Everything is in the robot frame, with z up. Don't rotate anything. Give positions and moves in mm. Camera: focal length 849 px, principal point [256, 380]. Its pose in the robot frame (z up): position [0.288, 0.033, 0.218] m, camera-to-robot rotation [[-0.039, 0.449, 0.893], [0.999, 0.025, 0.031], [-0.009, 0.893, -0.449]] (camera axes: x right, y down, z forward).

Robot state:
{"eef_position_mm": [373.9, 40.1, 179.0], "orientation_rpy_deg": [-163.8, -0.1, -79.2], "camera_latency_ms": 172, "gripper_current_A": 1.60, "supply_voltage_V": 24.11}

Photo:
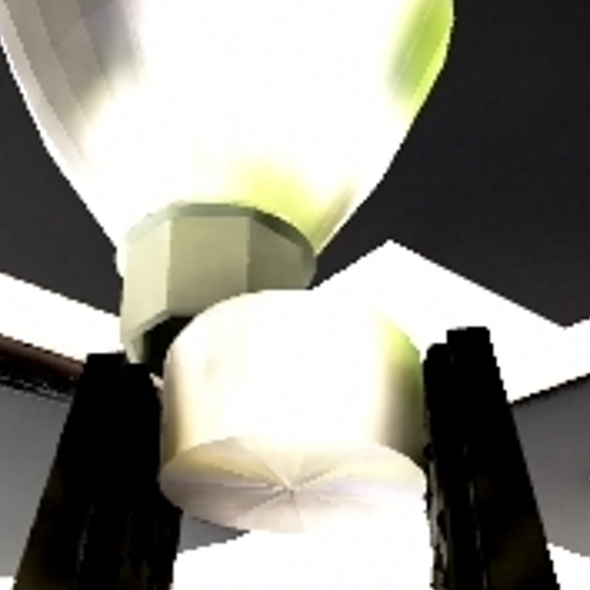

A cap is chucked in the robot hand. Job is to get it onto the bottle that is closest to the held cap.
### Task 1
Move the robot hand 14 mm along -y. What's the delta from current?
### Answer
[0.0, -14.0, 0.0]

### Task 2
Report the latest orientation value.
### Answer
[-163.8, -0.1, -79.2]

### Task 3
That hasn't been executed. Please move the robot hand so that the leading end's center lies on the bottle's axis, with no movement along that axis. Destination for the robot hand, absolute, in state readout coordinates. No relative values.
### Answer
[380.6, 30.9, 179.0]
